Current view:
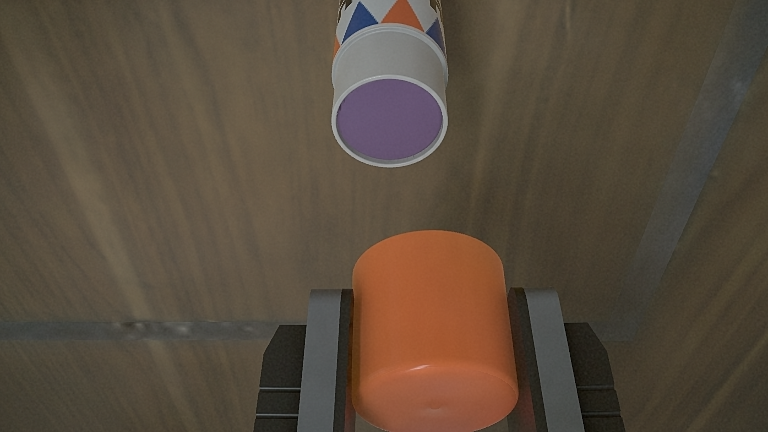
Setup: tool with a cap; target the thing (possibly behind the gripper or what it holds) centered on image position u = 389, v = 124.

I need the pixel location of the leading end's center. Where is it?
[427, 276]
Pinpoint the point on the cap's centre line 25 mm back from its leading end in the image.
[435, 408]
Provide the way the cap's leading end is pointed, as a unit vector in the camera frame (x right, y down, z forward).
[-0.01, -0.76, 0.65]
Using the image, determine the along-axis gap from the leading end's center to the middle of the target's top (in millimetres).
36.3 mm
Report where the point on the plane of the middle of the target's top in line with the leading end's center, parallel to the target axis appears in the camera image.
[421, 147]
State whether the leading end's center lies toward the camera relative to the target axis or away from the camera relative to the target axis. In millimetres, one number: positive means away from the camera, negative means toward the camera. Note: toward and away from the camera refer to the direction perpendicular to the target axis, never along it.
6.5
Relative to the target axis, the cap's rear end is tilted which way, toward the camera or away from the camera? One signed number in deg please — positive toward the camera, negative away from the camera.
-4
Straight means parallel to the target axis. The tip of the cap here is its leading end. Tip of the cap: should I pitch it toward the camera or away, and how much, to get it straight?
Away, 4°
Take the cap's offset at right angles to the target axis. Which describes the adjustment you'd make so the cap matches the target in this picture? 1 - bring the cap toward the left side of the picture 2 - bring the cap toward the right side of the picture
1
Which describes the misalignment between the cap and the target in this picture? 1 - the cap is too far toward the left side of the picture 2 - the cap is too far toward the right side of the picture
2
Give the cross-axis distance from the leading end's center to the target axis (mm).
9.3 mm
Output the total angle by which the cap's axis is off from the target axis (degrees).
4°
